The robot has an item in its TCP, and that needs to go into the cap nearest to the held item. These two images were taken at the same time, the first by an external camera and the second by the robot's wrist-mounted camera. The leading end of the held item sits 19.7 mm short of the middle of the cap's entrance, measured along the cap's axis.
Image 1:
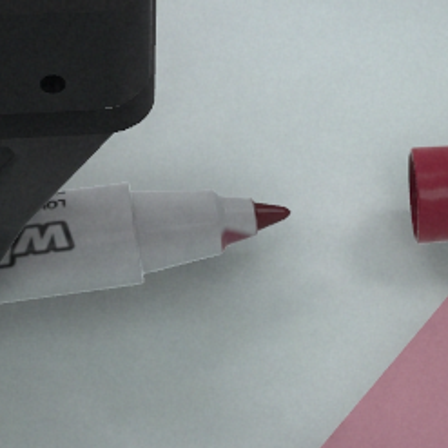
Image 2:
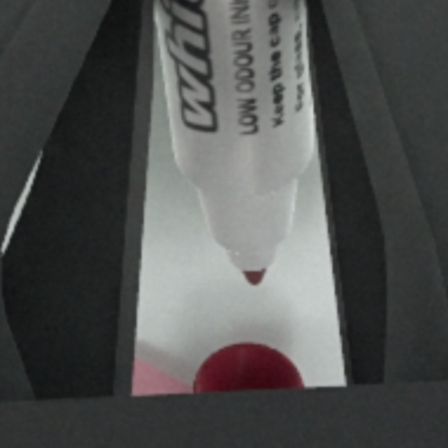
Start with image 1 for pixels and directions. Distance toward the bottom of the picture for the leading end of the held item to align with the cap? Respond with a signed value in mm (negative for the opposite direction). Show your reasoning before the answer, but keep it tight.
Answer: Leading end at (292, 211), cap at (413, 195)
Gap along the axis ≈ 19.7 mm
Pushed straight in, it lands at (413, 204)
Its miss has a component of 8.1 px toward the bottom of the picture
Scale that way ≈ 6.18 px/mm
Offset = 8.1 / 6.18 = 1.3 mm
Answer: -1.3
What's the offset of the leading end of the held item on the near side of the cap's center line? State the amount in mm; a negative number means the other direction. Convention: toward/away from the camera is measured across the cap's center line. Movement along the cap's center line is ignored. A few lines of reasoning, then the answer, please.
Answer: Image 1: leading end at (292, 211), cap at (413, 195)
Image 2: leading end at (255, 284), cap at (248, 389)
Let g be the gap along the axis, d the offset away from image 1's camera, and s the offset downward in image 1
s ≈ 1.3 mm
In image 1 it looks 19.7 mm out along the axis: 1.0 g + 0.08 d = 19.7
In image 2 it looks 12.8 mm out along the axis: 0.57 g + 0.67 d + 0.48 s = 12.8
Solving: g = 19.6 mm, d = 1.5 mm
Answer: -1.5
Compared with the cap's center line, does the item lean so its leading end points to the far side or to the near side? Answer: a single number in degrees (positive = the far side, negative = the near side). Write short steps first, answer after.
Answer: If it were straight, the item would be seen about 90° from end-on
It's seen about 85° from end-on
Its tail end leans 90 - 85 = 5° to the near side, so its leading end points to the far side
Answer: 5
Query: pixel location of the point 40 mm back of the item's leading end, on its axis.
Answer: (41, 244)
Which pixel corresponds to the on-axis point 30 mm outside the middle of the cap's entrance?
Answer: (226, 207)
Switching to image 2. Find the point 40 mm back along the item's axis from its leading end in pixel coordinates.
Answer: (236, 50)
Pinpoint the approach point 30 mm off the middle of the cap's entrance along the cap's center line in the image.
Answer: (260, 242)
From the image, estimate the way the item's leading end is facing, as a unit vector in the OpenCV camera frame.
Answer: [0.04, 0.81, 0.58]
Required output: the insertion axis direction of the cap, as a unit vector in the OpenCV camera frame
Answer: [-0.06, 0.82, 0.57]
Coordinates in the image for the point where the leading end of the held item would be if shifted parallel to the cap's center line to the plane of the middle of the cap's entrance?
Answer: (248, 376)
